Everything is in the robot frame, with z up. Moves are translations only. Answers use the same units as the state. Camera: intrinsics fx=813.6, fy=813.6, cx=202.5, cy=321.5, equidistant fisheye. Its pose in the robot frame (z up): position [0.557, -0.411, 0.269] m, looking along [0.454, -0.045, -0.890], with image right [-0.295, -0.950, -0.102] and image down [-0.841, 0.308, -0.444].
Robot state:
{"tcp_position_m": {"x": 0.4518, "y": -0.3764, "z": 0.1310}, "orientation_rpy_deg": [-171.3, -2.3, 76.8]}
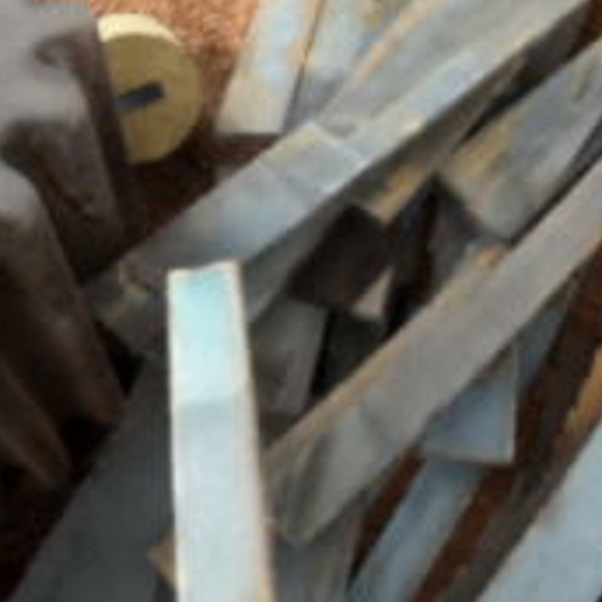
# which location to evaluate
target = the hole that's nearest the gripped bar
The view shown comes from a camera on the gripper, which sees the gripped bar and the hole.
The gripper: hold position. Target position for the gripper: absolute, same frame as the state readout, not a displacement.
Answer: {"x": 0.4518, "y": -0.3764, "z": 0.1310}
